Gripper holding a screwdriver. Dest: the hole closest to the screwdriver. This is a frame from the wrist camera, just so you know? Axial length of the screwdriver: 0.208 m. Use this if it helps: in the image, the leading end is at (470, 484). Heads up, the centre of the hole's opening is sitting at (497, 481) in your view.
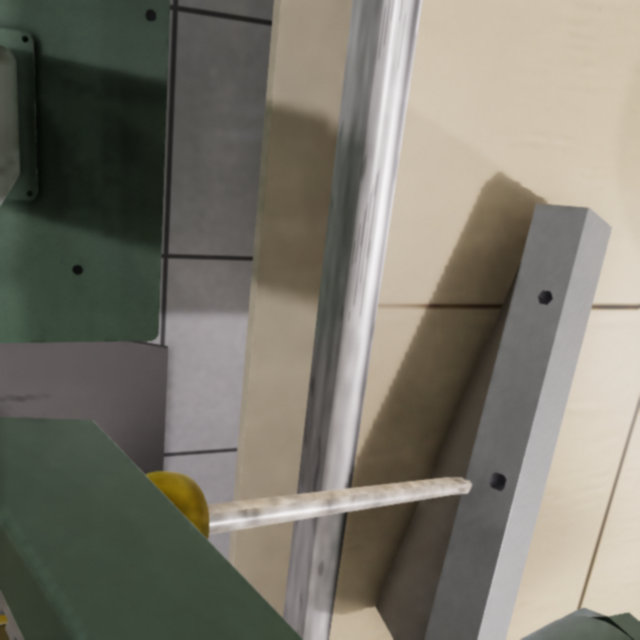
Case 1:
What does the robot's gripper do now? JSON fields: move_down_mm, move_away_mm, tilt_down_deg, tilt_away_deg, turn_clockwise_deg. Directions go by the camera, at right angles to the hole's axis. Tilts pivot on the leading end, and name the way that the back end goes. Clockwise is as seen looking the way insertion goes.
{"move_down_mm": -0.2, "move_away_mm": 4.5, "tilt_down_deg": -1, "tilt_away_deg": 1, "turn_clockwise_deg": 0}
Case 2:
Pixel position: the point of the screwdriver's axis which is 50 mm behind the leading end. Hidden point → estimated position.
(390, 495)
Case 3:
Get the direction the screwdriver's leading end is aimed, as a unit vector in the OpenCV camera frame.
[0.62, 0.14, 0.77]
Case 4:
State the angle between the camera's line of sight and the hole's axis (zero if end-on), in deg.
25°
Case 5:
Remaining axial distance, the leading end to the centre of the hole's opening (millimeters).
31.7 mm
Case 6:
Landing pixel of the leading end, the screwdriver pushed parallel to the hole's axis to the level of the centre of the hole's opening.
(509, 481)
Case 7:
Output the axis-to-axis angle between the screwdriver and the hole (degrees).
1°
